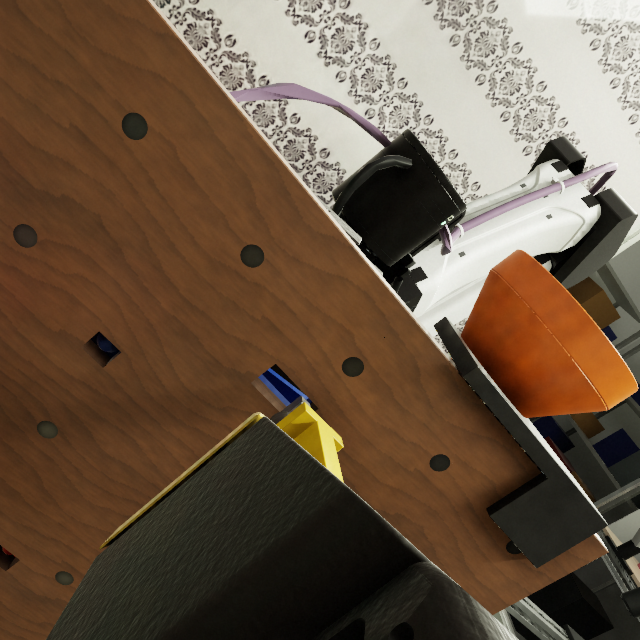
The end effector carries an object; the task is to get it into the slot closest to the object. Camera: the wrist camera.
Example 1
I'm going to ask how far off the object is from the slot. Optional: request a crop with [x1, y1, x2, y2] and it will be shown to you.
[190, 340, 330, 480]
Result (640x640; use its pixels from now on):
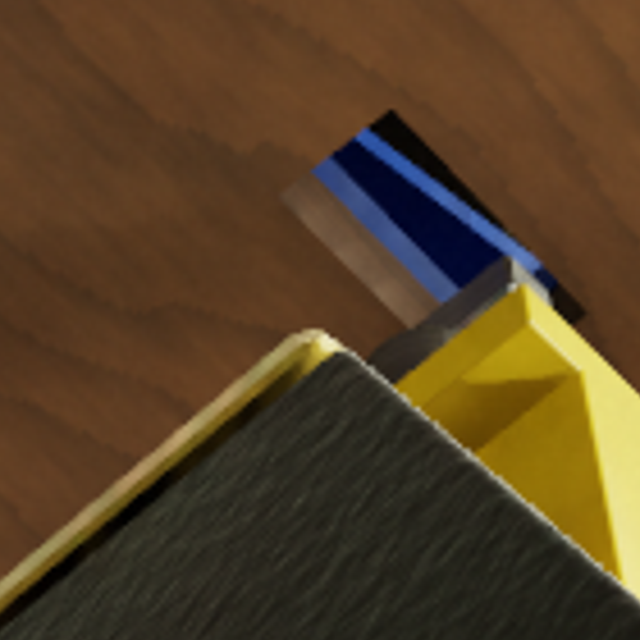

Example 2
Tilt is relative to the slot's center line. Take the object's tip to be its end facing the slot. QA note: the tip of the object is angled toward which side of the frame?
Left

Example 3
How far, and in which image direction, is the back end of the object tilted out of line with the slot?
7.1° to the right

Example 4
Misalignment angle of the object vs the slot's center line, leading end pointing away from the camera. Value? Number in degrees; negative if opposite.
1.9

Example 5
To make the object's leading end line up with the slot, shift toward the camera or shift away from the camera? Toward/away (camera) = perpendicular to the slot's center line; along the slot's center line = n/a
Toward

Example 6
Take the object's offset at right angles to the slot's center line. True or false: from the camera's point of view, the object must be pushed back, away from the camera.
False
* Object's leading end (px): (425, 355)
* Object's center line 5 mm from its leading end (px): (429, 402)
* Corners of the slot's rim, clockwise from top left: (280, 194), (390, 110), (585, 313), (476, 392)
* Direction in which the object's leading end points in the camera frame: [-0.11, -0.36, 0.93]
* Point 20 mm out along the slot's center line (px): (404, 441)
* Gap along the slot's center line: 7.1 mm
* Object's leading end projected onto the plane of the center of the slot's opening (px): (435, 293)
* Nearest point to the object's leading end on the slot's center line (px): (424, 316)
